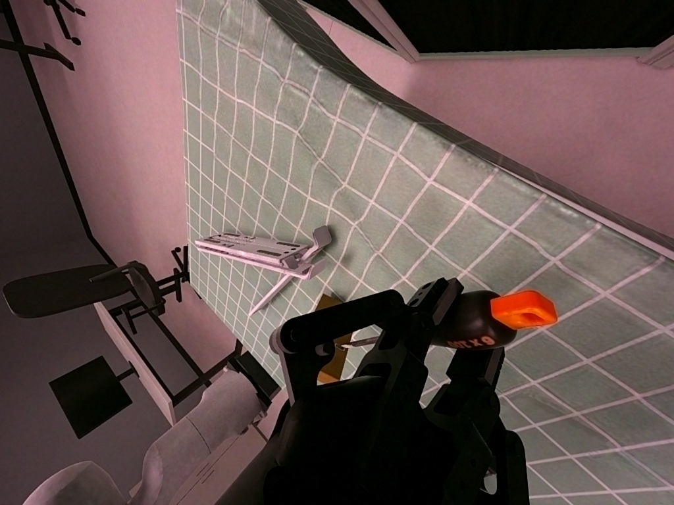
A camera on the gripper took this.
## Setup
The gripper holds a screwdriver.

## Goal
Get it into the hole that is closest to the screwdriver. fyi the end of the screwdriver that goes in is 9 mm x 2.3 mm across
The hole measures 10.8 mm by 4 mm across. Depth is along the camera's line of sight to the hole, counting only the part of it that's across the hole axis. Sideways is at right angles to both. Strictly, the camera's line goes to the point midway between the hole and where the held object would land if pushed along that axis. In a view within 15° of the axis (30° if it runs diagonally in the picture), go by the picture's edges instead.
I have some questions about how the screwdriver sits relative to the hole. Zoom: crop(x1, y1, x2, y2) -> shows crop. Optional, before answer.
crop(290, 290, 390, 390)
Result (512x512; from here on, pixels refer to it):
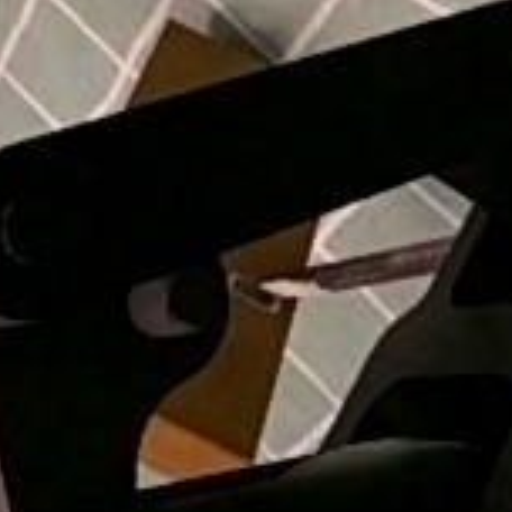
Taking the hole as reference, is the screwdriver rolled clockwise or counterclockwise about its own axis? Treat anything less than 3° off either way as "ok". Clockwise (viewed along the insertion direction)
Counterclockwise
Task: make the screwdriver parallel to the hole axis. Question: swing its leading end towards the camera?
Yes
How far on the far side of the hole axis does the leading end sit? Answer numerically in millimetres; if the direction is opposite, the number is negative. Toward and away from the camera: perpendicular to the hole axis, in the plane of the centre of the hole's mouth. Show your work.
Leading end at (271, 289), hole at (254, 292)
Gap along the axis ≈ 7.6 mm
Pushed straight in, it lands at (259, 306)
Its miss has a component of 6.8 px towards the camera
Scale that way ≈ 3.77 px/mm
Offset = 6.8 / 3.77 = 1.8 mm
=> -1.8
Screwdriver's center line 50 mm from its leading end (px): (389, 265)
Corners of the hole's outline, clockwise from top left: (235, 274), (277, 295), (273, 311), (230, 289)
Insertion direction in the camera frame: [-0.34, 0.74, 0.57]
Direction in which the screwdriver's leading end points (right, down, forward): [-0.42, 0.42, 0.80]
